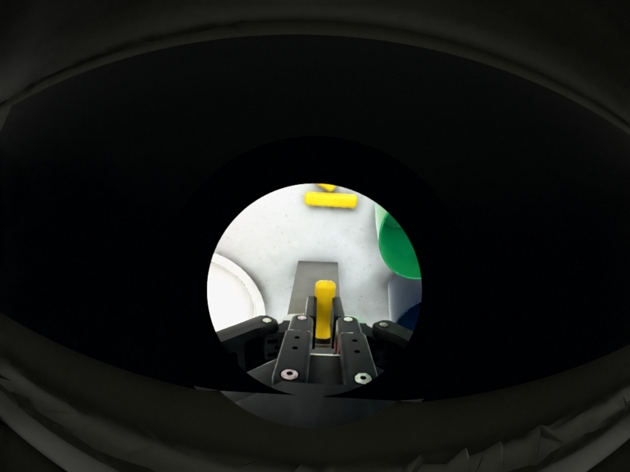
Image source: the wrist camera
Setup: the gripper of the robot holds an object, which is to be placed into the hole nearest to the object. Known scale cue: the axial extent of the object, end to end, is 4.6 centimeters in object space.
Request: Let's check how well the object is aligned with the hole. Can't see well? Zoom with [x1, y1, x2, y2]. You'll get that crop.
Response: [270, 270, 370, 370]
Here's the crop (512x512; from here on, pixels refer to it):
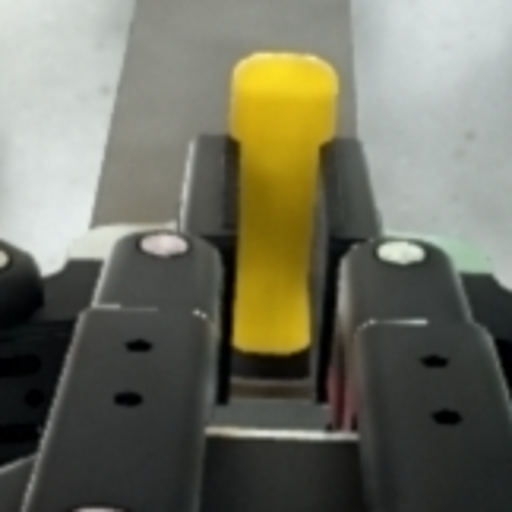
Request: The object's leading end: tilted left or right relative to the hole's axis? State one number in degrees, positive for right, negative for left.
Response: -1
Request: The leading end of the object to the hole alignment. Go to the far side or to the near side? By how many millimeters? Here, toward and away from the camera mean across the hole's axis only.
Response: 1.6 mm to the far side
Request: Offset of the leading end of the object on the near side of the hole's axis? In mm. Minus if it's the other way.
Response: 1.6
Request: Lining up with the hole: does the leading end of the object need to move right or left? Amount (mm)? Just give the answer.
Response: 0.6 mm right
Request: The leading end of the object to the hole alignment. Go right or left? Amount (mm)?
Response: 0.6 mm right
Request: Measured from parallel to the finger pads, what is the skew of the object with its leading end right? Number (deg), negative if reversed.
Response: 0
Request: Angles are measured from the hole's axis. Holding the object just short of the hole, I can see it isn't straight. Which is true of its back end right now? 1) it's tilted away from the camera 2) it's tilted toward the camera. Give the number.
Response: 1
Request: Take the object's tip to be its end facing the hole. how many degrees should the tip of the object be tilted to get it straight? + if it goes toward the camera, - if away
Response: -8°
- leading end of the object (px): (266, 342)
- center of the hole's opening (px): (270, 352)
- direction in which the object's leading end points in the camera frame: [-0.05, 0.96, 0.27]
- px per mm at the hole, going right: 6.9
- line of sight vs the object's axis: 53°
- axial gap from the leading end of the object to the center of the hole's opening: 3.6 mm
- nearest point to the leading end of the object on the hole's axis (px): (271, 335)
